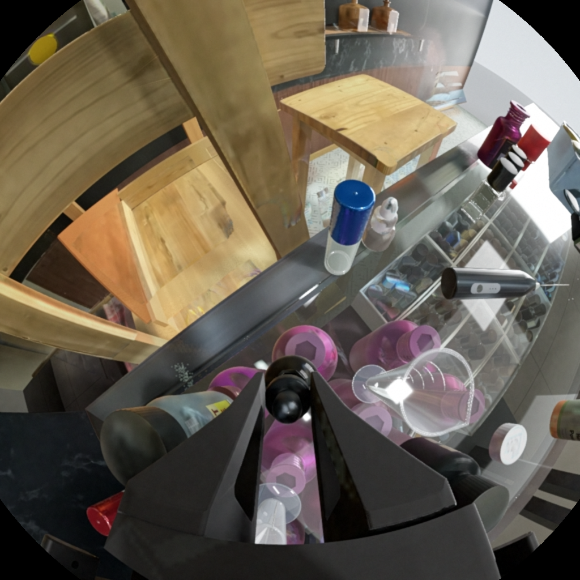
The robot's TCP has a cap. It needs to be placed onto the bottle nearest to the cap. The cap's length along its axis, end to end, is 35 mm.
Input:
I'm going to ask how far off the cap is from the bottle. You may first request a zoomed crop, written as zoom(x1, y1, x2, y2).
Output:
zoom(230, 350, 330, 450)
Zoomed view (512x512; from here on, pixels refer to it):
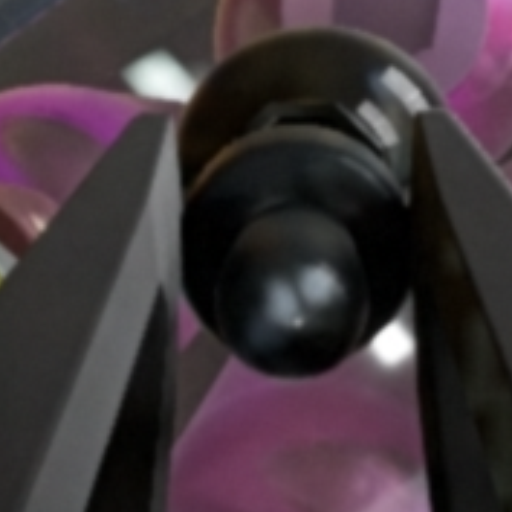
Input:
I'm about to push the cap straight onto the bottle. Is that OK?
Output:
Not yet. Tilt the cap's tail end 3.2 degrees left and 6.3 degrees toward the top of the picture, pivoting on its leading end. Move the cap 4.9 mm toward the top of the picture. Then guide it straight on.
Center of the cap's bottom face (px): (296, 231)
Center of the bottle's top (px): (301, 181)
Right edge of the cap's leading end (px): (408, 229)
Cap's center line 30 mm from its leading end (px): (291, 309)
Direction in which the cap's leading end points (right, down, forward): [0.01, 0.22, 0.98]
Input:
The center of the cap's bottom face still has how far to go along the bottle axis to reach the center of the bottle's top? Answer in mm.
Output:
Can't tell exactly from nearly end-on: roughly 0 to 4 mm. A look from the side would settle it.
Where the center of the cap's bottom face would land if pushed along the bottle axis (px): (297, 230)
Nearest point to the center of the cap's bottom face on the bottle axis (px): (300, 182)
